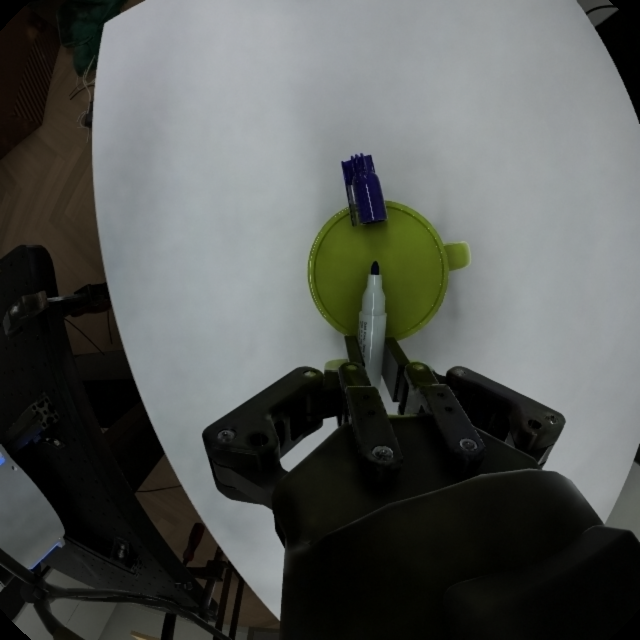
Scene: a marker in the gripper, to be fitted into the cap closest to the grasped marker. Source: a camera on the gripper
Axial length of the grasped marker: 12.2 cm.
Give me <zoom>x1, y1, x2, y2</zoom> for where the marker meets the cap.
<zoom>330, 210, 450, 330</zoom>
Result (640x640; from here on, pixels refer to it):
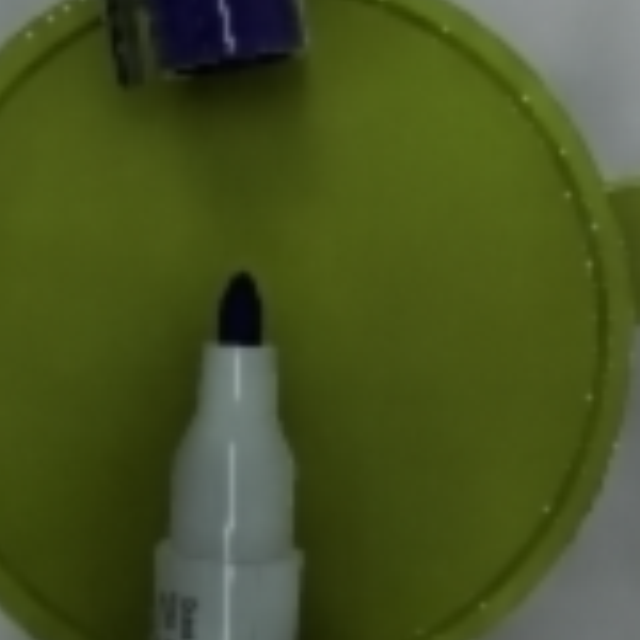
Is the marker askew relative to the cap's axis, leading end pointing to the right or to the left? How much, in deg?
12° right
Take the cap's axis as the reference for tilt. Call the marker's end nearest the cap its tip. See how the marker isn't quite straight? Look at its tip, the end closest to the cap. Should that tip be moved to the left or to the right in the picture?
Left
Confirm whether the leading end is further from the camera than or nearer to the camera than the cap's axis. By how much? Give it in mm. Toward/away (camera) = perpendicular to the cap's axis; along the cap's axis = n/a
Unclear from this view: probably between 19.0 mm nearer and 4.0 mm further. I'd look again from closer, or from another side.
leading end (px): [242, 270]
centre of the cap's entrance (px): [234, 63]
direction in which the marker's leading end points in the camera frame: [0.02, -0.98, -0.21]
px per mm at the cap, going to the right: 9.9
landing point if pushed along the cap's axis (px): [205, 68]
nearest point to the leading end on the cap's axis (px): [271, 266]
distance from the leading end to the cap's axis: 3.1 mm
